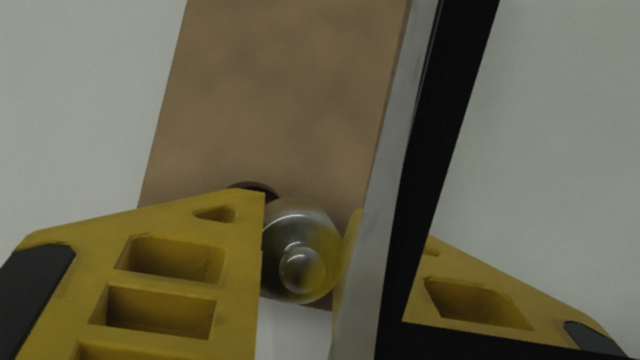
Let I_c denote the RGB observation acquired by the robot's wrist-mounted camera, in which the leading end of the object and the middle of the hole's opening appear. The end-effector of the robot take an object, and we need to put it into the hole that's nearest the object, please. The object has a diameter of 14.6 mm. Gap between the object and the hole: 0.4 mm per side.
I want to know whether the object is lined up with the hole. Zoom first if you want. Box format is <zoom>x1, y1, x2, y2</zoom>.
<zoom>120, 40, 440, 360</zoom>
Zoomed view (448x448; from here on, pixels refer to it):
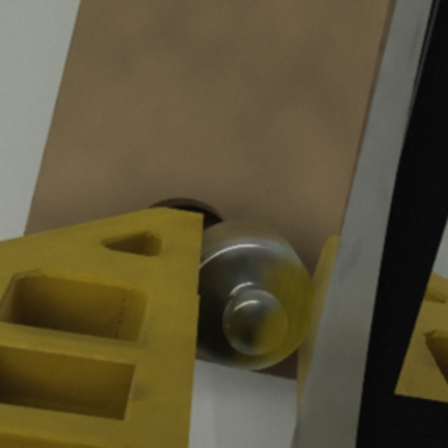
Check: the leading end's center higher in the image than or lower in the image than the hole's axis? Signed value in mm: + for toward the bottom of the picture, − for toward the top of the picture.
3
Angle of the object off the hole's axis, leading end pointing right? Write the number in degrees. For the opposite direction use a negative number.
-4.6
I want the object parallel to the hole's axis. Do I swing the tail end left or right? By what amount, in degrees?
left, 4.6 deg
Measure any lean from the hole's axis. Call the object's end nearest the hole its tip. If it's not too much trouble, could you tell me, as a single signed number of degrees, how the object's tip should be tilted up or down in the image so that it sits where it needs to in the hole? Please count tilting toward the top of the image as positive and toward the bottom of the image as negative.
-13.3°
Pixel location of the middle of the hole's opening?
(180, 256)
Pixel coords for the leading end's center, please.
(238, 278)
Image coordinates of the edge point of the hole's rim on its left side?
(120, 256)
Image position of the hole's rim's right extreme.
(239, 256)
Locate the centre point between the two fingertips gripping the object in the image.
(253, 262)
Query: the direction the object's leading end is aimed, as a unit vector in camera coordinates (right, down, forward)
[-0.12, -0.15, 0.98]
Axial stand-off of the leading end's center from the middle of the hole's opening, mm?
Hard to tell from nearly end-on: about 0 to 14 mm. A side view would help.
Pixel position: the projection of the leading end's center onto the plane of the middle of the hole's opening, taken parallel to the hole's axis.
(238, 279)
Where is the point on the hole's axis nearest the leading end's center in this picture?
(175, 254)
